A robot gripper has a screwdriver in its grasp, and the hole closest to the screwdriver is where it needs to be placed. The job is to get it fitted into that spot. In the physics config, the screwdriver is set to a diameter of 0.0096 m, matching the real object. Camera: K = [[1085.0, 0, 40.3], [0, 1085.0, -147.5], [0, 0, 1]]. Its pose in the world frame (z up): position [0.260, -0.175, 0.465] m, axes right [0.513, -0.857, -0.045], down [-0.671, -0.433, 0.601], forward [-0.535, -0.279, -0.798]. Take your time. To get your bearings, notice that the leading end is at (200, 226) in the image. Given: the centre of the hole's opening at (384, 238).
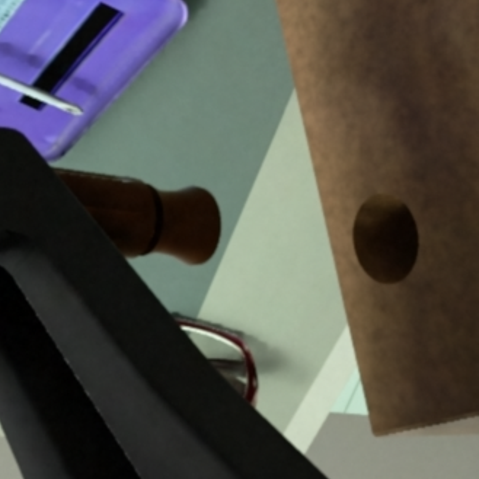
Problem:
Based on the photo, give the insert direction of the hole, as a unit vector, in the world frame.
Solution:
[0.05, -0.96, -0.27]

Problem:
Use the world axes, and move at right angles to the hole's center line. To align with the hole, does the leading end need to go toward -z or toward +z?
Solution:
+z

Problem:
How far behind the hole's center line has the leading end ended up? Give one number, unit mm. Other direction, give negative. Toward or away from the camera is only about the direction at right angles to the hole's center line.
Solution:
9

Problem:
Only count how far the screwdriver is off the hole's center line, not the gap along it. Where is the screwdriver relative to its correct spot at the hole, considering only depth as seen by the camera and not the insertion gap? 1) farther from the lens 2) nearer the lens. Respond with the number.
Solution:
1

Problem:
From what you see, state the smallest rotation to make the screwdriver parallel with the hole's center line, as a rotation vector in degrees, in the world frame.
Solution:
[1, 0, 1]
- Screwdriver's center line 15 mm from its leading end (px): (101, 214)
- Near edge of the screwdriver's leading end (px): (224, 228)
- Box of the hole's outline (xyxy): [352, 193, 418, 284]
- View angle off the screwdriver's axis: 51 degrees
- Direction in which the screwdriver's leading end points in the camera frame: [0.86, 0.25, 0.45]
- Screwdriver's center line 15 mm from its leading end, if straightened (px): (101, 217)
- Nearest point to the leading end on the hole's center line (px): (249, 226)
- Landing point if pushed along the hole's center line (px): (331, 237)
